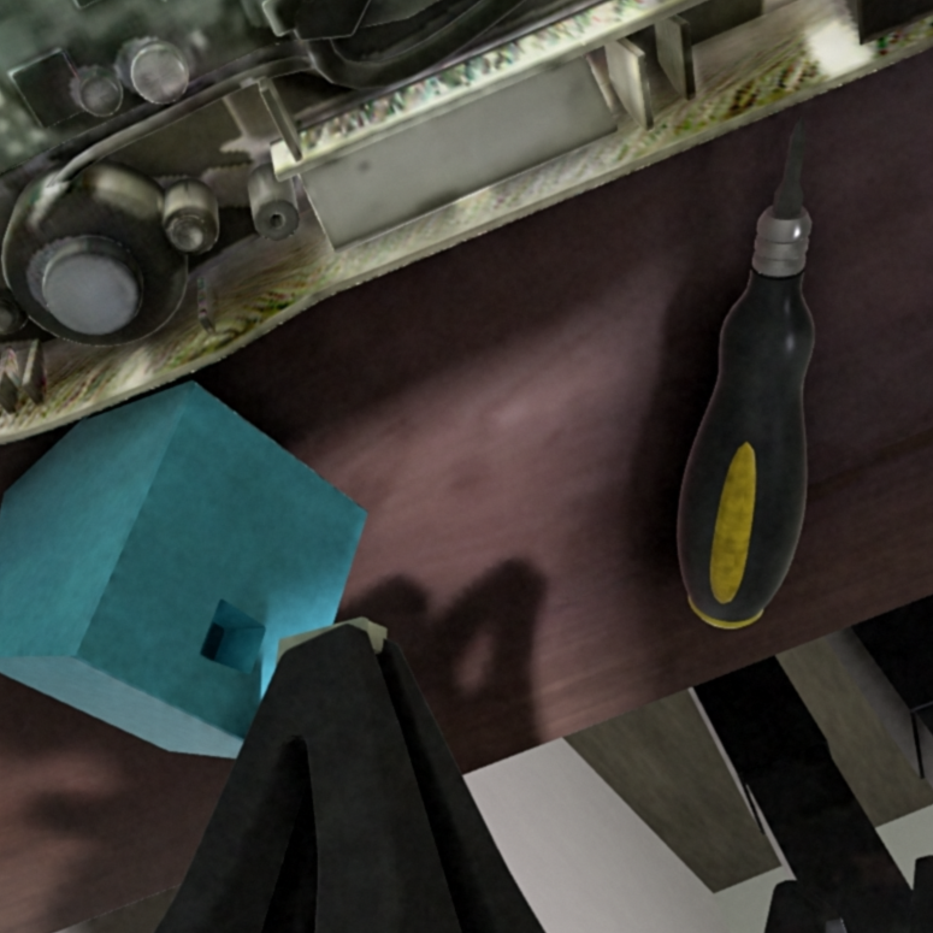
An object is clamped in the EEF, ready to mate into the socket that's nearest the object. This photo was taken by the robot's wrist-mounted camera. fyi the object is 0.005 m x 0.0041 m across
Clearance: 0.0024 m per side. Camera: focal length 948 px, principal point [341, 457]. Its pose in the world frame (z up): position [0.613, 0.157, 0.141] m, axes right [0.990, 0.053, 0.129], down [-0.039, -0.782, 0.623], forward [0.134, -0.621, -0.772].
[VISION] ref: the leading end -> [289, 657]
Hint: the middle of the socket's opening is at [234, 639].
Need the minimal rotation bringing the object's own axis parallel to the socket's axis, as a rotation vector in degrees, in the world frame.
[7, -4, -3]
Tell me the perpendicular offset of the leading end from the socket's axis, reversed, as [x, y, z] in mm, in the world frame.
[-2.7, 3.4, -0.8]
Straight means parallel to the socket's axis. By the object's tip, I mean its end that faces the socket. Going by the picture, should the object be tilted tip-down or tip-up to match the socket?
tip-up
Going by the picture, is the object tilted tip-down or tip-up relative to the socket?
tip-down
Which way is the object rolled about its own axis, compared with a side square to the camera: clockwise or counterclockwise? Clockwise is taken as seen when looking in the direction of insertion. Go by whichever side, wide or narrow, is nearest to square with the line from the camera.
clockwise
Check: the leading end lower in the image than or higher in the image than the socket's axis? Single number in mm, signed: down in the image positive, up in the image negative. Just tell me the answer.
2.7
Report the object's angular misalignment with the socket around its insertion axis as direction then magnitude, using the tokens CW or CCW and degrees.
CCW 8
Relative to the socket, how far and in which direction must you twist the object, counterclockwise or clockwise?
Twist it 8° clockwise.
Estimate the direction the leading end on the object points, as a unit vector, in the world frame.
[-0.58, -0.69, -0.43]
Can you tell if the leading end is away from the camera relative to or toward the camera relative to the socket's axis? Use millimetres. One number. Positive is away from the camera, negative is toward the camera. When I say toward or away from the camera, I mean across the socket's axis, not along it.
3.5
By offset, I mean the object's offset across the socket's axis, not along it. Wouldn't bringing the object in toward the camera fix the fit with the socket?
Yes
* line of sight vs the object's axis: 40°
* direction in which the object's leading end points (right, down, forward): [-0.67, 0.30, 0.68]
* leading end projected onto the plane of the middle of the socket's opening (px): [253, 657]
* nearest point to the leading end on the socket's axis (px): [270, 638]
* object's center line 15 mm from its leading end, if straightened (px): [362, 656]
